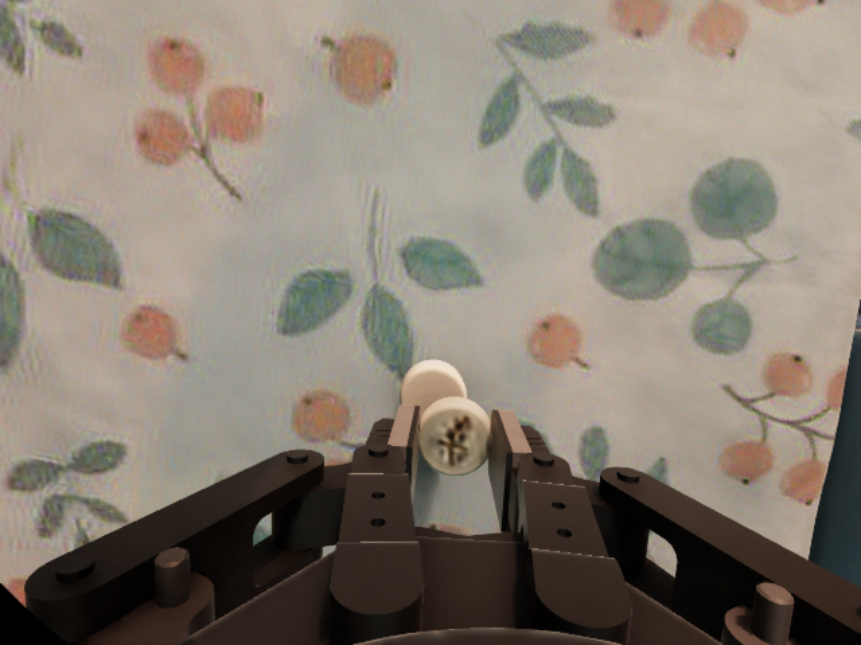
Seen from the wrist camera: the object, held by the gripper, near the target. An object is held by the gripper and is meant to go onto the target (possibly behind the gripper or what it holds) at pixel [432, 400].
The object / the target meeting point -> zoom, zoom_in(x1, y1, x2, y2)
zoom_in(390, 330, 580, 520)
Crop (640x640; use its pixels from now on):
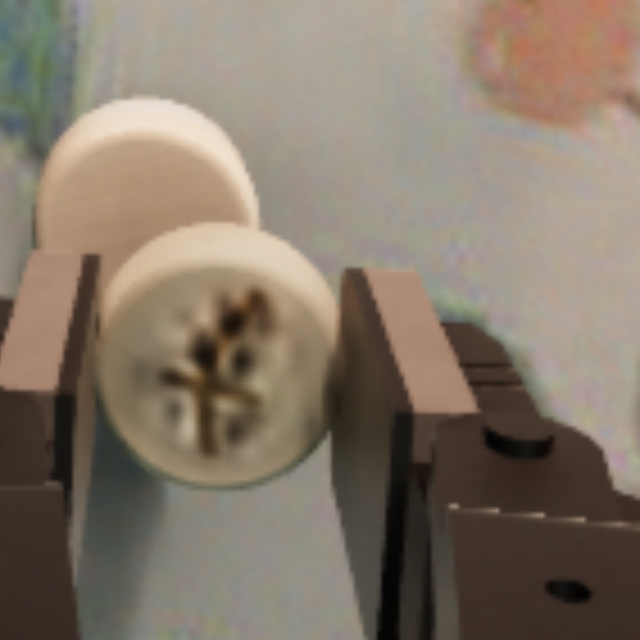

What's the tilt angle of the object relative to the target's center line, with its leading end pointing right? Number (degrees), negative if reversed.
-1.2

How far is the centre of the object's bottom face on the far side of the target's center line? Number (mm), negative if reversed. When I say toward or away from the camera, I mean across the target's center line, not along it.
5.1

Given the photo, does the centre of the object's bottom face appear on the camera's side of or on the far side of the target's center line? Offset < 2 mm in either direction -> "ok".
Far side

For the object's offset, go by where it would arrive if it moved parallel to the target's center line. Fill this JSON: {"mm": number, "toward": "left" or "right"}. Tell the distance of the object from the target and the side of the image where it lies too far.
{"mm": 8.5, "toward": "right"}

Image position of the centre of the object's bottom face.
(217, 336)

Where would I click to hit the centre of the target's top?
(143, 237)

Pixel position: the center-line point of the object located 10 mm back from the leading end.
(218, 376)

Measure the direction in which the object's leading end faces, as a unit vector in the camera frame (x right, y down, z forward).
[0.04, -0.17, 0.98]

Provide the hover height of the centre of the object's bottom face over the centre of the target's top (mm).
14.3 mm

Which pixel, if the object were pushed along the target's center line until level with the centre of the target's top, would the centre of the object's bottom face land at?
(218, 291)

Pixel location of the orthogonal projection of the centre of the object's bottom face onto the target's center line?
(136, 277)
